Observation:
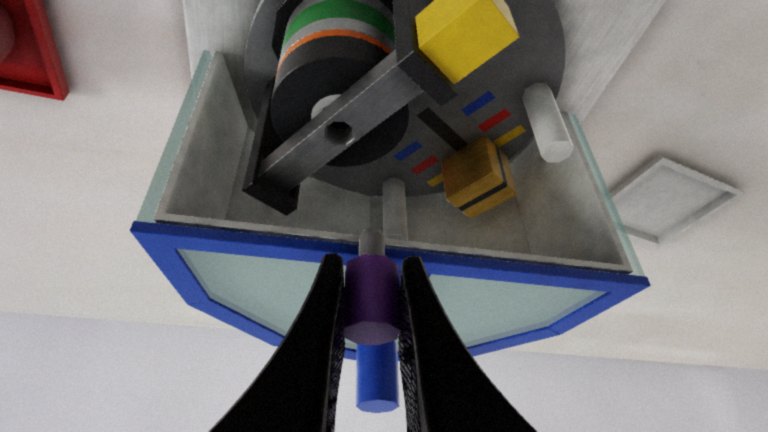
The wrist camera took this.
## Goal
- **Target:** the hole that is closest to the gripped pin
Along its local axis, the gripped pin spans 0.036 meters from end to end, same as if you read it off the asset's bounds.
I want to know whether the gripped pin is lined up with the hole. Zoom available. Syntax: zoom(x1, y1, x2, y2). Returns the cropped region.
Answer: zoom(260, 100, 500, 340)
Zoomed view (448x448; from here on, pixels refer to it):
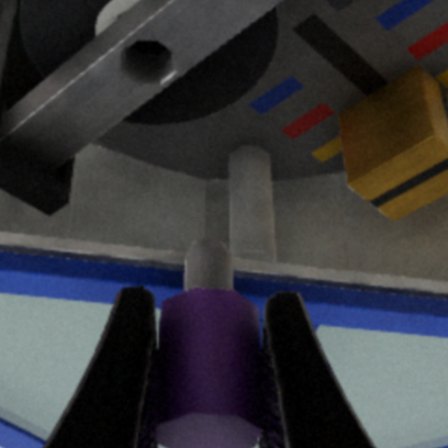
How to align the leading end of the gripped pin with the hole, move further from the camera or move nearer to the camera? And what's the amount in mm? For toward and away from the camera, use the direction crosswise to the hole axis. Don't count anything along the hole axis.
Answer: Nearer, 10 mm
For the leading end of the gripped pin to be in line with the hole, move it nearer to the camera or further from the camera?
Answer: Nearer
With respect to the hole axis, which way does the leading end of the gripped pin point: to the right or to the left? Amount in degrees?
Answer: 0°
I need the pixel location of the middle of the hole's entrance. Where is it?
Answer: (148, 62)
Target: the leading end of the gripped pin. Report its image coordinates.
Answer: (208, 245)
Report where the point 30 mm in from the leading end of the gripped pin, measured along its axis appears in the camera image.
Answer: (208, 400)
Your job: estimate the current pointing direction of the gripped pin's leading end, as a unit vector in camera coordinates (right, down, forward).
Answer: [-0.01, -0.79, 0.61]
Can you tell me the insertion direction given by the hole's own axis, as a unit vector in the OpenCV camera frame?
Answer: [-0.02, -0.78, 0.63]
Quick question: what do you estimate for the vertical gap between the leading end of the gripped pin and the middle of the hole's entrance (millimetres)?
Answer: 37 mm
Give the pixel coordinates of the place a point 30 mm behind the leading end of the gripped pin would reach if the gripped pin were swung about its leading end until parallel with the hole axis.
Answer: (209, 399)
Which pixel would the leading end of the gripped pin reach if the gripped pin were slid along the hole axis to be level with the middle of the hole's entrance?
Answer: (207, 102)
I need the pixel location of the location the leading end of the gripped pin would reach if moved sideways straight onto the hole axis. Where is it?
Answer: (139, 208)
